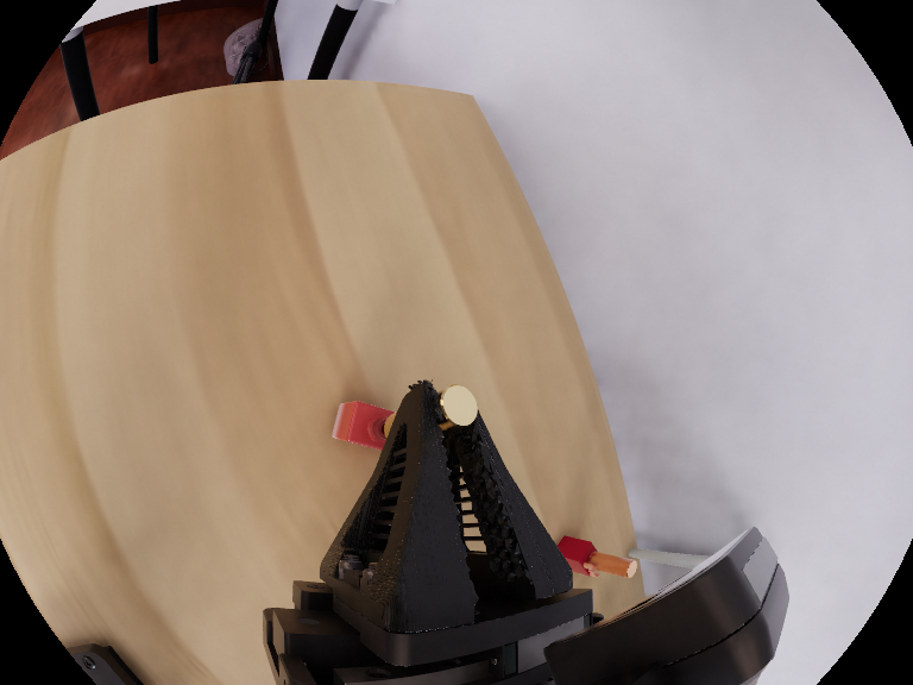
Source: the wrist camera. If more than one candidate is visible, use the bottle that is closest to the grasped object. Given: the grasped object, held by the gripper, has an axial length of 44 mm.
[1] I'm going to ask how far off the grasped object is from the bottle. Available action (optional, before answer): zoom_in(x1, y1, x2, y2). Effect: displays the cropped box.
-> zoom_in(340, 350, 460, 470)
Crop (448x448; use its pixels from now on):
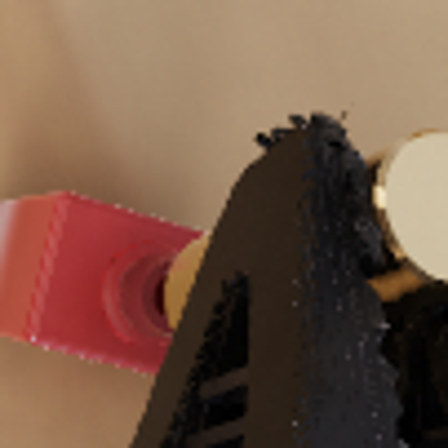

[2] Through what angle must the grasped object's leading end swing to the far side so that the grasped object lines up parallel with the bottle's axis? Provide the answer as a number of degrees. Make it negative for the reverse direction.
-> 3

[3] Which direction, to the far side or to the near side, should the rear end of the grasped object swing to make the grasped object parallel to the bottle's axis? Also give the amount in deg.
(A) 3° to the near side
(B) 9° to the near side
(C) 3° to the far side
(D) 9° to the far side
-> A

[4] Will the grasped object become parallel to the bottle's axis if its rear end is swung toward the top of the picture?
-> No

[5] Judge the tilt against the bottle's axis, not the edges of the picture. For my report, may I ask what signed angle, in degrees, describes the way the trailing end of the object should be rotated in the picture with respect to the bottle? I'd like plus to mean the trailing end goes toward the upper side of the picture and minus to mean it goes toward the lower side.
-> -13°

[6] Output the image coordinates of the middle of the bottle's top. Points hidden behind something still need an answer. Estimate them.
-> (177, 297)

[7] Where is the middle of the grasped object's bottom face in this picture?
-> (232, 303)

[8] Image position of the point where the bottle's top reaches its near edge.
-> (140, 294)

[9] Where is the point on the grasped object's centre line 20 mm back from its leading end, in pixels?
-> (318, 266)

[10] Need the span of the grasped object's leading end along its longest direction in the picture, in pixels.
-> 147

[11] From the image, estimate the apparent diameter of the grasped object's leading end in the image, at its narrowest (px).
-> 127

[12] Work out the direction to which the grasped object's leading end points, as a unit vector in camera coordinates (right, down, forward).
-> [-0.57, 0.40, 0.72]

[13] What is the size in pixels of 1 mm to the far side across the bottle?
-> 7.2

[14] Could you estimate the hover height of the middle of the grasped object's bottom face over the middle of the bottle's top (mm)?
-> 18.7

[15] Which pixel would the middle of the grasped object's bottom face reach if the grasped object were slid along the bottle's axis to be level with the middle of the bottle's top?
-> (176, 299)

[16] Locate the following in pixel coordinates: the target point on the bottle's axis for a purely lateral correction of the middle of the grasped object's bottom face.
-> (234, 301)

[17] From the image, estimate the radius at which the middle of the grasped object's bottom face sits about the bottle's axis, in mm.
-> 0.4
